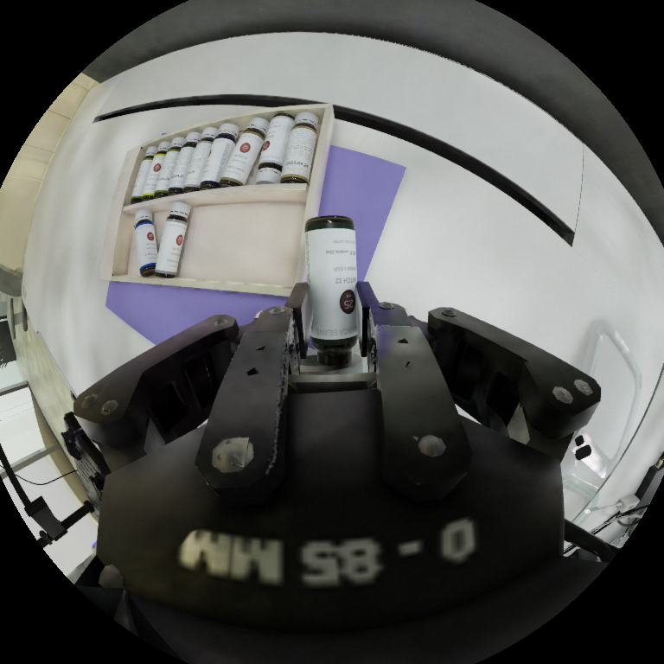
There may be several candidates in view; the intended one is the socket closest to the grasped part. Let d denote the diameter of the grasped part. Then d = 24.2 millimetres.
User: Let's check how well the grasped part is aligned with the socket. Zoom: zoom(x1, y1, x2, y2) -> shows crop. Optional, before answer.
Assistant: zoom(210, 120, 480, 390)
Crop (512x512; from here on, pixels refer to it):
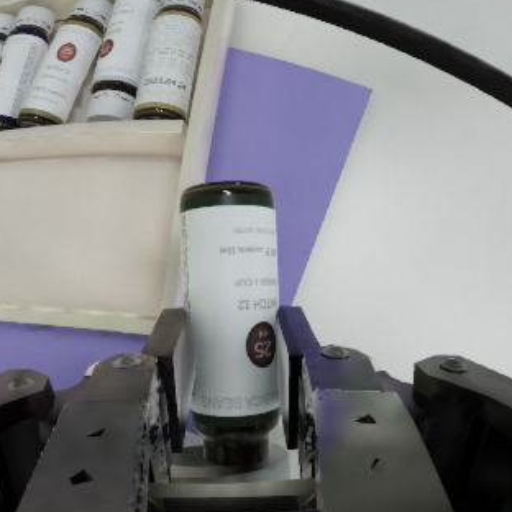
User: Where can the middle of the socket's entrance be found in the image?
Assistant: (207, 454)
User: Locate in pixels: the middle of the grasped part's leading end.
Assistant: (237, 454)
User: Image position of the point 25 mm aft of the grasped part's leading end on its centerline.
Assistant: (233, 363)
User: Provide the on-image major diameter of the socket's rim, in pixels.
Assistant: 92
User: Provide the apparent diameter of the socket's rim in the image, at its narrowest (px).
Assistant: 22
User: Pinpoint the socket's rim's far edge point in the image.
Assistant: (208, 444)
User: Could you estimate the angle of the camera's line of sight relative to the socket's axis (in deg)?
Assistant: 76
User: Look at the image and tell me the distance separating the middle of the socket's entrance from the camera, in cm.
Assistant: 14.2 cm
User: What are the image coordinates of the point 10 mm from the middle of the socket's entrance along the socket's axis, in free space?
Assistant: (205, 422)
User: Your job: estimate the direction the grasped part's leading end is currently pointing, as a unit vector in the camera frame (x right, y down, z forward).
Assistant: [0.04, 0.97, 0.25]
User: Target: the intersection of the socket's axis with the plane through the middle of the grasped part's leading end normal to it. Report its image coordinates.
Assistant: (206, 445)
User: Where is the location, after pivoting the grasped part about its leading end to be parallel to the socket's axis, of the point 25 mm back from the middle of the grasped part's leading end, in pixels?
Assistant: (233, 362)
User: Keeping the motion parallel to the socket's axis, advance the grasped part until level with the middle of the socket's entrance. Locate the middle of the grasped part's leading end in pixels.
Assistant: (237, 464)
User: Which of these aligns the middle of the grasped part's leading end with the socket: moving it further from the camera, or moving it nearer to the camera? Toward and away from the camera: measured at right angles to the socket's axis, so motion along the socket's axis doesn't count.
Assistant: further
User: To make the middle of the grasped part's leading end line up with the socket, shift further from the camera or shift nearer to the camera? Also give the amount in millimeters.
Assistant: 12.8 mm further
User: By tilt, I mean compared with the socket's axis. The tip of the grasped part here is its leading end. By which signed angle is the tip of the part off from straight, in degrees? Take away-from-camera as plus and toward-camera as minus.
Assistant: +7°
